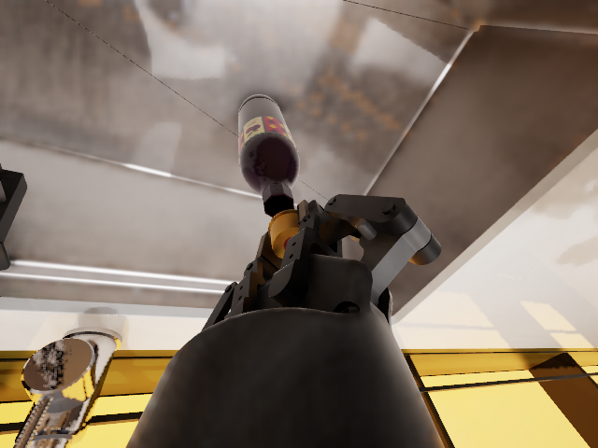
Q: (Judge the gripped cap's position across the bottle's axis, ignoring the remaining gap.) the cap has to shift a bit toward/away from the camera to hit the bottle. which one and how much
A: toward, 2.6 mm
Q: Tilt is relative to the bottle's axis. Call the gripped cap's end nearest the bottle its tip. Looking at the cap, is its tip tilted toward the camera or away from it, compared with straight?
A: away
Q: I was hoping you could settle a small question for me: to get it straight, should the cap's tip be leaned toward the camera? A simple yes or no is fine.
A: Yes
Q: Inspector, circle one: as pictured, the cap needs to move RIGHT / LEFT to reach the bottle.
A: Left
